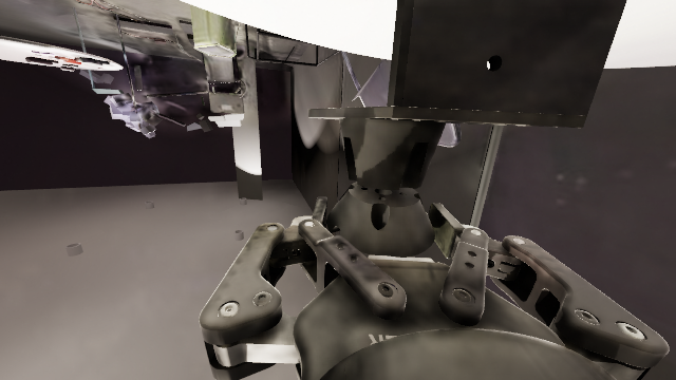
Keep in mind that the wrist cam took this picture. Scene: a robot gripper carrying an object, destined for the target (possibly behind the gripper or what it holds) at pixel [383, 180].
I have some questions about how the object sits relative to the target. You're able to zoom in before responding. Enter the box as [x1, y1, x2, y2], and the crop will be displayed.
[310, 120, 450, 260]
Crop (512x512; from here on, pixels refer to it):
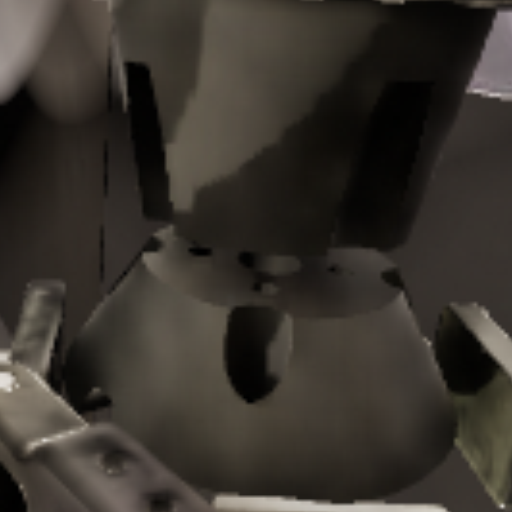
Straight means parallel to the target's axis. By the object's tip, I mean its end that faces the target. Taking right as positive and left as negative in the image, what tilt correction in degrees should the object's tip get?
-2°
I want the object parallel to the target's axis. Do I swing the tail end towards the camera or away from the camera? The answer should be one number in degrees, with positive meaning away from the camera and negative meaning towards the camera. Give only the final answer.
-5
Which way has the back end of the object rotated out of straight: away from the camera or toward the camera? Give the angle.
Away from the camera, 5°
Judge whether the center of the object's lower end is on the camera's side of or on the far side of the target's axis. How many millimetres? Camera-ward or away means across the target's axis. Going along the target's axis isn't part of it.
Can't tell exactly from this view: probably between 5.0 mm to the camera's side and 8.0 mm to the far side. A closer look or another angle would help.
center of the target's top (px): [271, 219]
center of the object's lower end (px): [269, 260]
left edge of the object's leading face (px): [139, 243]
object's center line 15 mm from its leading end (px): [259, 333]
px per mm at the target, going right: 5.6
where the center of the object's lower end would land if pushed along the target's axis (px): [273, 219]
